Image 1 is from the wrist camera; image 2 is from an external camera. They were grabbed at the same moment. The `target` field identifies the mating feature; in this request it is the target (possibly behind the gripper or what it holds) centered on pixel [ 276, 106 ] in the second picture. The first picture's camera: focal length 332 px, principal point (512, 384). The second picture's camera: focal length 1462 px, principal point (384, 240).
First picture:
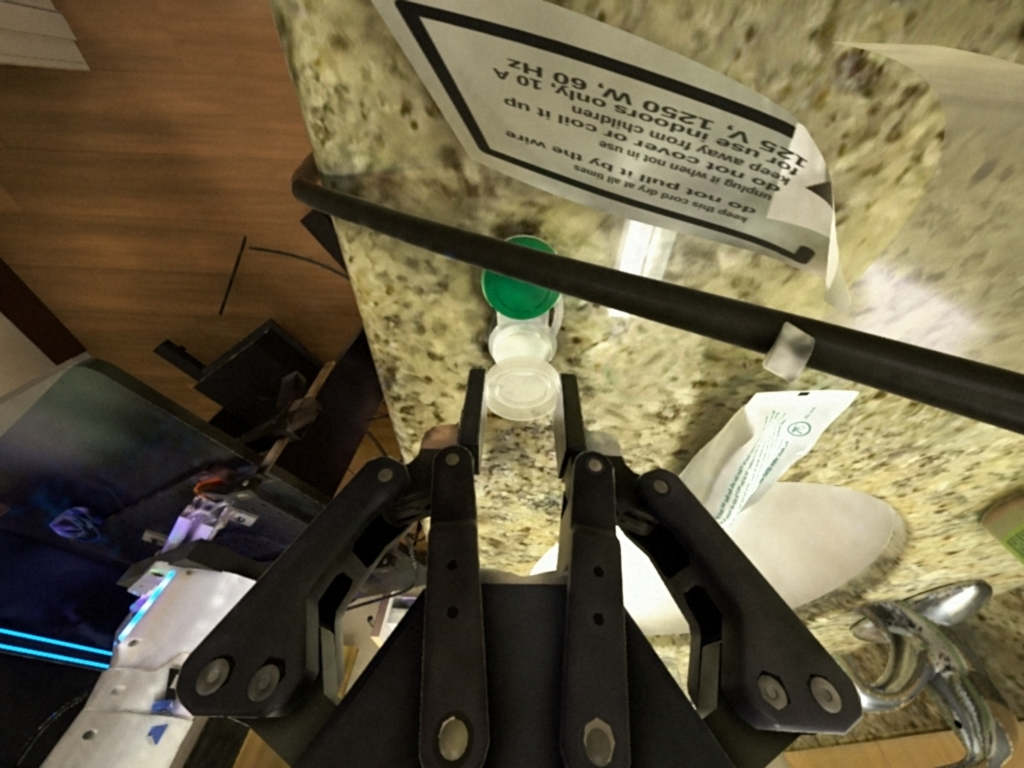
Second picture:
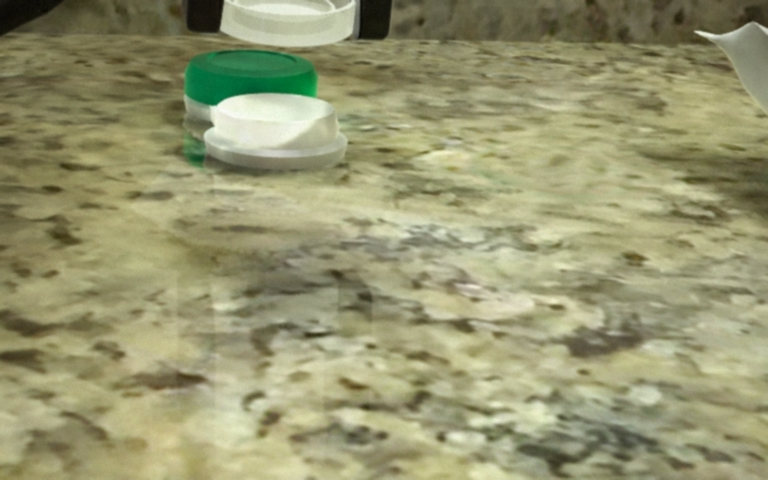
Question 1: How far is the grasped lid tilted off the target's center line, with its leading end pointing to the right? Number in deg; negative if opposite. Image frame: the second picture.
-1.1
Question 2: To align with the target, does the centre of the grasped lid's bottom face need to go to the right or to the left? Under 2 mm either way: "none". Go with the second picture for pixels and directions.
none
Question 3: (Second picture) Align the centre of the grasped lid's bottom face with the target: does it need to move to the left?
yes
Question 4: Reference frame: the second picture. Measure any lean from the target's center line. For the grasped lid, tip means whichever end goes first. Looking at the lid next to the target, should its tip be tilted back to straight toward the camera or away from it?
Its tip should be tilted back toward the camera.
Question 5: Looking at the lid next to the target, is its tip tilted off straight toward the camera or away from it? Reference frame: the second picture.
Its tip is tilted off away from the camera.
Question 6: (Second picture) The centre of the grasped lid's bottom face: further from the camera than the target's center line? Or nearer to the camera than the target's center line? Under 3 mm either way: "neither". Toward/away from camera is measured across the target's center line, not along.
neither
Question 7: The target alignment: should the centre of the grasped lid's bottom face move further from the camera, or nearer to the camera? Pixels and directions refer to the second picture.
further
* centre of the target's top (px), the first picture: (522, 354)
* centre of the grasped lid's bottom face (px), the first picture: (522, 383)
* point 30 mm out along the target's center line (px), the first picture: (521, 397)
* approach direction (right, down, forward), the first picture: [0.04, -0.63, 0.77]
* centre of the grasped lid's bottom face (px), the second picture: (283, 23)
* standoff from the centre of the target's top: 19.3 mm
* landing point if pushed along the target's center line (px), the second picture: (279, 108)
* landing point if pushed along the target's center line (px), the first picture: (522, 357)
